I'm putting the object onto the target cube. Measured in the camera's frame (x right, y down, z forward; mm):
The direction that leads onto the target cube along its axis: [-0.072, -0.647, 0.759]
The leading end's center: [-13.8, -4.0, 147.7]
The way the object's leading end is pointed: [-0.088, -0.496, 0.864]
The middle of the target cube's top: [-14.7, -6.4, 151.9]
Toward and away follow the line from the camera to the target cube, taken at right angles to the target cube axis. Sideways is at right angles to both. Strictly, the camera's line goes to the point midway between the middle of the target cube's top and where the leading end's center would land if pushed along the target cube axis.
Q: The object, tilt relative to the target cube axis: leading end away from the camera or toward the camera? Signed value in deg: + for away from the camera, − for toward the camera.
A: 11
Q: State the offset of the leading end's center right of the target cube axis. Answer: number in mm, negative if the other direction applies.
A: 0.5
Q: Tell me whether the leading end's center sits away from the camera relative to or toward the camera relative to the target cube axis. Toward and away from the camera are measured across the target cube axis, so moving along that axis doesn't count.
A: Toward
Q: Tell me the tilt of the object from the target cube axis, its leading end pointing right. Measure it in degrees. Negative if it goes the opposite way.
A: 0
